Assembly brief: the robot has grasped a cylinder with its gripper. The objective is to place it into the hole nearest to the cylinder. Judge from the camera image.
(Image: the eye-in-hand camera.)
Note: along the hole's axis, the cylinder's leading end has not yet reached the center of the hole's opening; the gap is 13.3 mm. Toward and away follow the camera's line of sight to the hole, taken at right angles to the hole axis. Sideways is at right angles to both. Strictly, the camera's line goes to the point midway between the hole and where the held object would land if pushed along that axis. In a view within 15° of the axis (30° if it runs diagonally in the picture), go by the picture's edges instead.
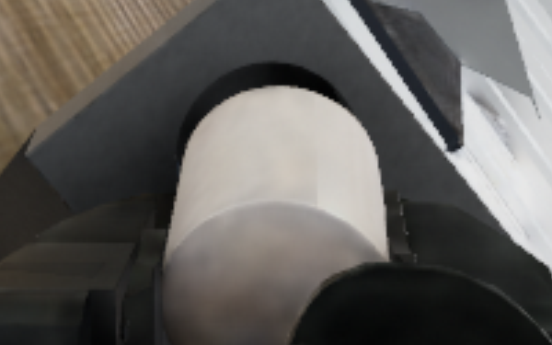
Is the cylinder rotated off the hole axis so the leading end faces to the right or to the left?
Right

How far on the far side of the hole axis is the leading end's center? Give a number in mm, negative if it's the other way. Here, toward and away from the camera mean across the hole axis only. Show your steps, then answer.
Leading end at [280, 174], hole at [270, 155]
Gap along the axis ≈ 13.3 mm
Pushed straight in, it lands at [269, 151]
Its miss has a component of 3.6 px nearer to the camera
Scale that way ≈ 6.17 px/mm
Offset = 3.6 / 6.17 = 0.6 mm
So: -0.6

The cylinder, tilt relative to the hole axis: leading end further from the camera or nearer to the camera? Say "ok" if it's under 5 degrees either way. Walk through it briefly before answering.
Leading end at [280, 174]
30 mm back along its center line: [277, 303]
If it were straight, that would be at [311, 242]
The difference has a component of 43.8 px further from the camera
At about 8.19 px/mm, that's 43.8 / 8.19 = 5.3 mm
Its rear end leans asin(5.3 / 30) = 10° that way, so its leading end points nearer to the camera
So: Nearer
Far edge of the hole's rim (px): [308, 238]
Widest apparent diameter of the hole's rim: 188 px
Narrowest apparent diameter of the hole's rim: 183 px
